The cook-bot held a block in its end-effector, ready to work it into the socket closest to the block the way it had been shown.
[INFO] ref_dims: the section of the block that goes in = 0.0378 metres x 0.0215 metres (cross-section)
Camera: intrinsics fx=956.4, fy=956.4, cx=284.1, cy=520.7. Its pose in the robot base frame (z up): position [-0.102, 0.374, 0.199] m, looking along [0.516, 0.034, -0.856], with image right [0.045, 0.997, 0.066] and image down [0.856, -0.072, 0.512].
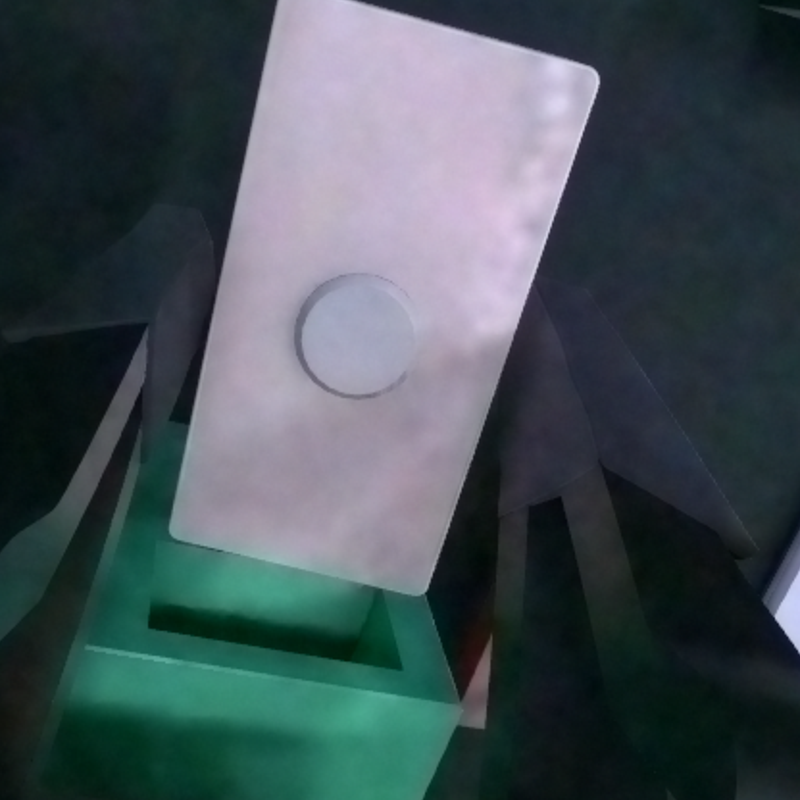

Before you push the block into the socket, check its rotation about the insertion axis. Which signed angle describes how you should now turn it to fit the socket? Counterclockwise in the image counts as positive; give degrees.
+11°
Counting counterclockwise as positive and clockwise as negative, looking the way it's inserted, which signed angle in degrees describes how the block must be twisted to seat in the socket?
11°
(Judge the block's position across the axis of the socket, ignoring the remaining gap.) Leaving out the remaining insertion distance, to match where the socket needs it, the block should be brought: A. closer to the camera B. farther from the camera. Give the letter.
B
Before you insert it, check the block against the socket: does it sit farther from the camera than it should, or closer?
Closer
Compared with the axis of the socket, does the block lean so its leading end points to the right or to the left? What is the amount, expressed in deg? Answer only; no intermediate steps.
1° right
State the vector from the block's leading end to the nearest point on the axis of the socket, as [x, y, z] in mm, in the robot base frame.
[0.6, 1.9, -10.7]
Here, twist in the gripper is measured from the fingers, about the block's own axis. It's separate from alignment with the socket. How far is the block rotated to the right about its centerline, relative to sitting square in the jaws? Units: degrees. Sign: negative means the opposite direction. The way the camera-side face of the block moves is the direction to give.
-5
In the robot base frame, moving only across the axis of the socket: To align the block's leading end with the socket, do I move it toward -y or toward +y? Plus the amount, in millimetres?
1.9 mm +y
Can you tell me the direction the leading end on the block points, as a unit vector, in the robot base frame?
[0.96, -0.28, 0.00]
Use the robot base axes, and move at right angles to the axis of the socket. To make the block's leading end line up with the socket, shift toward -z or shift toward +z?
-z
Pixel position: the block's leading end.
(299, 535)
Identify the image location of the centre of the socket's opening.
(274, 602)
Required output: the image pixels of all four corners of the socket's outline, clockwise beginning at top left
(156, 539), (380, 581), (403, 671), (147, 628)
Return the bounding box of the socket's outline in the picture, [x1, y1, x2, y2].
[147, 539, 403, 671]
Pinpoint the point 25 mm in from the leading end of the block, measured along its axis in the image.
(342, 385)
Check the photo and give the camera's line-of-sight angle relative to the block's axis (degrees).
61
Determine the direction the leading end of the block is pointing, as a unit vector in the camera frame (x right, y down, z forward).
[-0.23, 0.84, 0.48]
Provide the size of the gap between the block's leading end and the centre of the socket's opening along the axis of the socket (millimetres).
20.3
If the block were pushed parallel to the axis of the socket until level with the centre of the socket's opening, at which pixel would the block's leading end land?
(266, 639)
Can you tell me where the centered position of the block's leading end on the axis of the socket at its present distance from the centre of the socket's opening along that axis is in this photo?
(305, 502)
